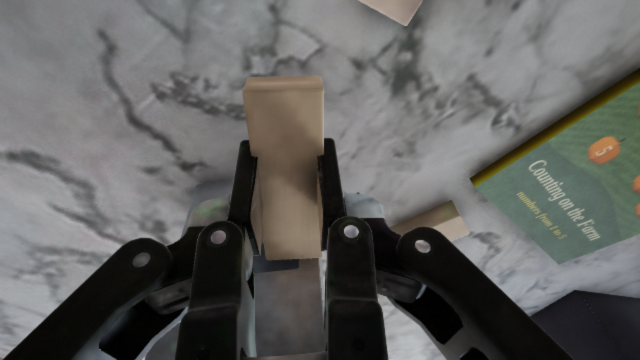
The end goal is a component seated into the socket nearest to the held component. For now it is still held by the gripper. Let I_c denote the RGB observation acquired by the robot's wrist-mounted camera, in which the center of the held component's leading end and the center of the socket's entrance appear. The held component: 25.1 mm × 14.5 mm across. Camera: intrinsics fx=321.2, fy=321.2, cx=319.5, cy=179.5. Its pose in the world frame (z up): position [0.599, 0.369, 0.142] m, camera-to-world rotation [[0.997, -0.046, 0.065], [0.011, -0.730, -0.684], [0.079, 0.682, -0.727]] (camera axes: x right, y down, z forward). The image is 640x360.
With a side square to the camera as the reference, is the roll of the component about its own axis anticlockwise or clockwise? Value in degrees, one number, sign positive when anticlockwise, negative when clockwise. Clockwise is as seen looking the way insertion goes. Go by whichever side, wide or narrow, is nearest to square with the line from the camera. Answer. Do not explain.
-3
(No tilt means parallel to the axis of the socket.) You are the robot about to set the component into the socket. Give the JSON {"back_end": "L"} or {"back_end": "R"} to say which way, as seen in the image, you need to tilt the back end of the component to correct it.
{"back_end": "L"}
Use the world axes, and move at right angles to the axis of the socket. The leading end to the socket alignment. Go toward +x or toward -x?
-x
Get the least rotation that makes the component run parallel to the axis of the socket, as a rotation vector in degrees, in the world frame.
[9, 1, 5]
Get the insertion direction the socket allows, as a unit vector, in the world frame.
[0.09, -1.00, 0.00]
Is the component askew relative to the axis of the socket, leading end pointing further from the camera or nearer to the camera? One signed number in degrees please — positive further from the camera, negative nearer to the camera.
-8
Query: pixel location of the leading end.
(294, 247)
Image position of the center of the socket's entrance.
(270, 256)
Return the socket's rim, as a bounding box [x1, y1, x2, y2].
[240, 239, 298, 275]
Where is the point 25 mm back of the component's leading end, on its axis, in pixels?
(292, 204)
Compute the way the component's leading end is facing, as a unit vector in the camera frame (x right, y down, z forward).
[0.00, 0.83, 0.56]
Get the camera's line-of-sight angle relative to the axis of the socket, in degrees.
35
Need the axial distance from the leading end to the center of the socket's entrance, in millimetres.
5
